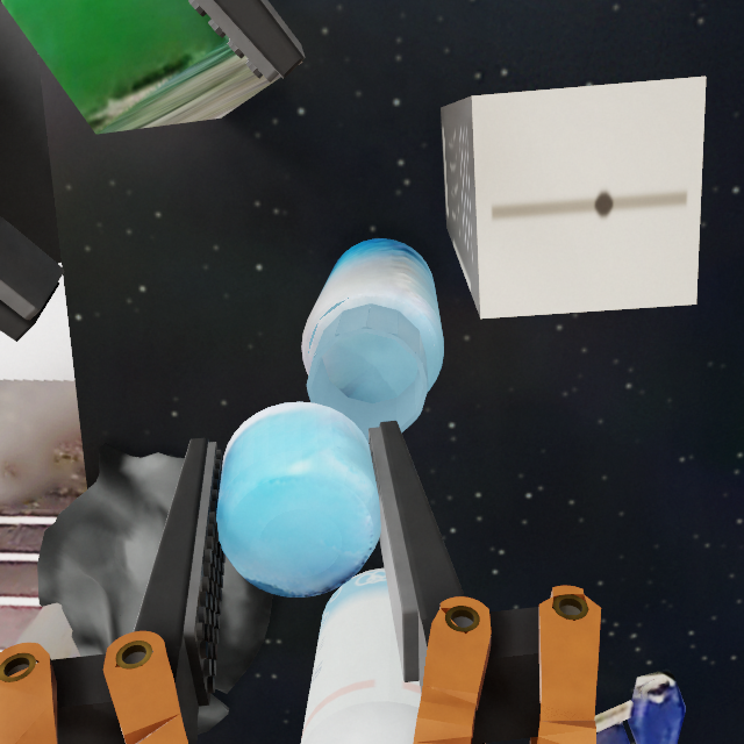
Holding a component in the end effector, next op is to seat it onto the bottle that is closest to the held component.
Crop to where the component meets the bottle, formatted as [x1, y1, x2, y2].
[170, 290, 550, 670]
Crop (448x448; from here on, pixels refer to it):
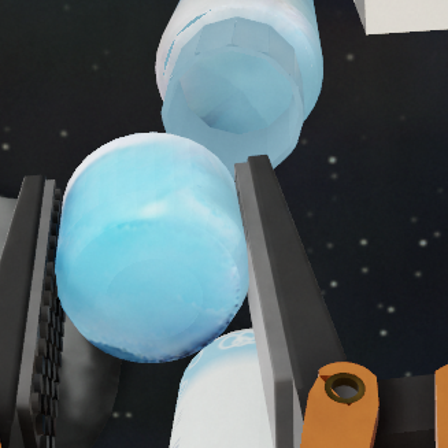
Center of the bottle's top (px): [232, 114]
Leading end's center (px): [151, 212]
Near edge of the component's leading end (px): [170, 133]
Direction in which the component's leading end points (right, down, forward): [-0.10, -0.40, 0.91]
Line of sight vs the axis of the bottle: 19 degrees
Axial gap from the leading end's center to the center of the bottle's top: 15.9 mm
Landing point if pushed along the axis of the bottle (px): [160, 184]
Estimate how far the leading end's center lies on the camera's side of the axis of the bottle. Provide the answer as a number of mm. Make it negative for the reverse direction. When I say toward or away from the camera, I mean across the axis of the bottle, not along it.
-20.9
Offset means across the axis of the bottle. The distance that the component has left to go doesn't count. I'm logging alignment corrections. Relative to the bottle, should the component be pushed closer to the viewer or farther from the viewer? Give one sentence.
It should be pushed closer to the viewer.
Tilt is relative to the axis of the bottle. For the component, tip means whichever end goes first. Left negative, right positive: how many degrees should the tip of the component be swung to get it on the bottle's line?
9°
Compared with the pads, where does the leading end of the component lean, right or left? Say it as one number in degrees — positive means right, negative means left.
0
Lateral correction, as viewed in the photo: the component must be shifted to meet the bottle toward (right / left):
Right
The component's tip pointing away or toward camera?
toward
